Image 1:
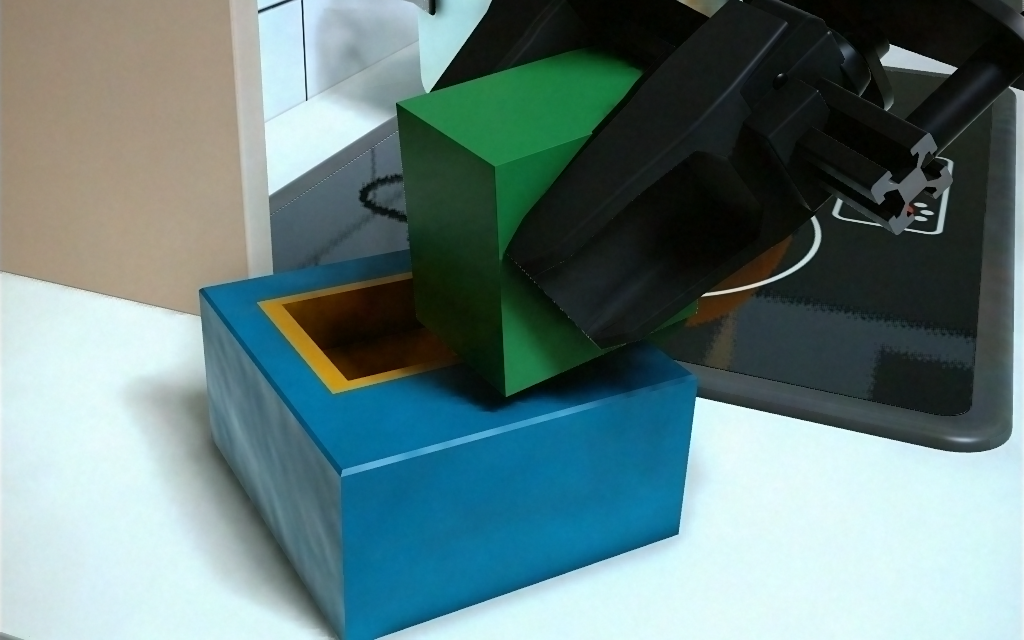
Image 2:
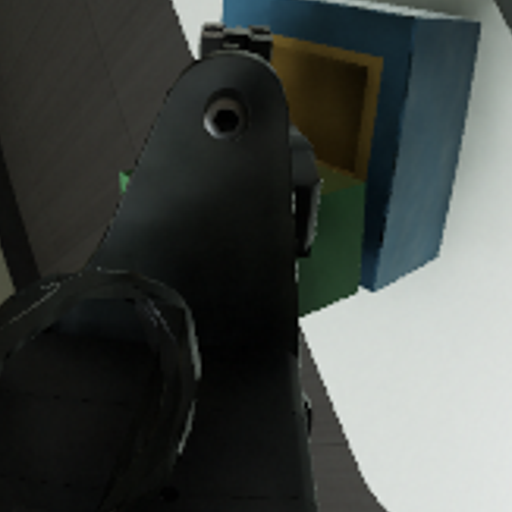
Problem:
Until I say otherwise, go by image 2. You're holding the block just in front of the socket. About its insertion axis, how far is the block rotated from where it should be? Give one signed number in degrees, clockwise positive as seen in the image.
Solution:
-4°
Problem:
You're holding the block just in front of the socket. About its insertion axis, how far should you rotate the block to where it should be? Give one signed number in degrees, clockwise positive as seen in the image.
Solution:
+4°
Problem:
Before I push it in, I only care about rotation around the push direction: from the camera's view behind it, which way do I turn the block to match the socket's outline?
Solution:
Clockwise
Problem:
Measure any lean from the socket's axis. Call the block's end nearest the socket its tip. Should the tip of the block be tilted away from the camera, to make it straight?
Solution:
Yes
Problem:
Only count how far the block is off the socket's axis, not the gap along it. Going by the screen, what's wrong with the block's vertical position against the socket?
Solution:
It's low
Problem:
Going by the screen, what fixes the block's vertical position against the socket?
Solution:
Bring it higher
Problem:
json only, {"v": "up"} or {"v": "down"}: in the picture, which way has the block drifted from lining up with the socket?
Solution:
{"v": "down"}
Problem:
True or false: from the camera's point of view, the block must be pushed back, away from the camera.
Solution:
True
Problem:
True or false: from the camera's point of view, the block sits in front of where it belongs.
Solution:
True
